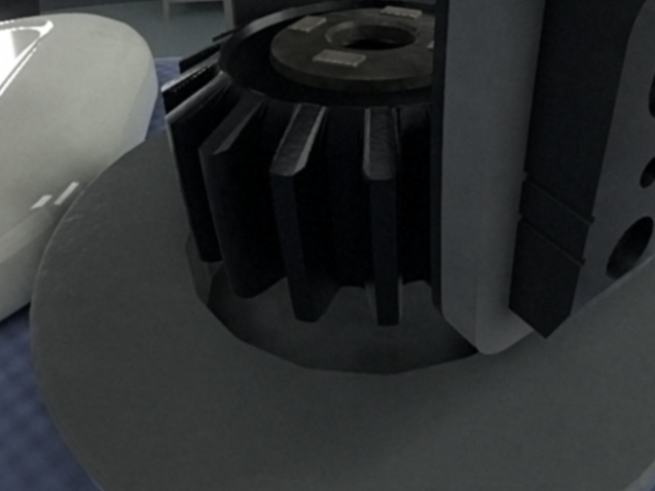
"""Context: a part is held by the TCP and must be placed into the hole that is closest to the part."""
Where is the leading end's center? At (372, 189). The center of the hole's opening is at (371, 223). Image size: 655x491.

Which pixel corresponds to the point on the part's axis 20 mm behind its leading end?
(372, 53)

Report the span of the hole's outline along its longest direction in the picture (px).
371 px

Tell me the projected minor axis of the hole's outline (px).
239 px

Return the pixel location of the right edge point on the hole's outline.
(552, 224)

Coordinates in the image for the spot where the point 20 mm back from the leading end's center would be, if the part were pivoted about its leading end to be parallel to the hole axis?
(378, 52)

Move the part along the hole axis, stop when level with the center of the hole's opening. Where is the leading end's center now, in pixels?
(372, 220)

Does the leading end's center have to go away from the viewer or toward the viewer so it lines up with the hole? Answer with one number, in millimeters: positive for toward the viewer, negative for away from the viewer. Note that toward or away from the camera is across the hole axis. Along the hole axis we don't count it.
+0.7

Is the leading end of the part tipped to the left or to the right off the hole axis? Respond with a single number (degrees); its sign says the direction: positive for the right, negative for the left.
+2

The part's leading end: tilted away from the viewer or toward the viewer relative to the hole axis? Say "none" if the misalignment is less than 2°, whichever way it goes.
none

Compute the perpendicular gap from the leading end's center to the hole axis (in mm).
0.7 mm
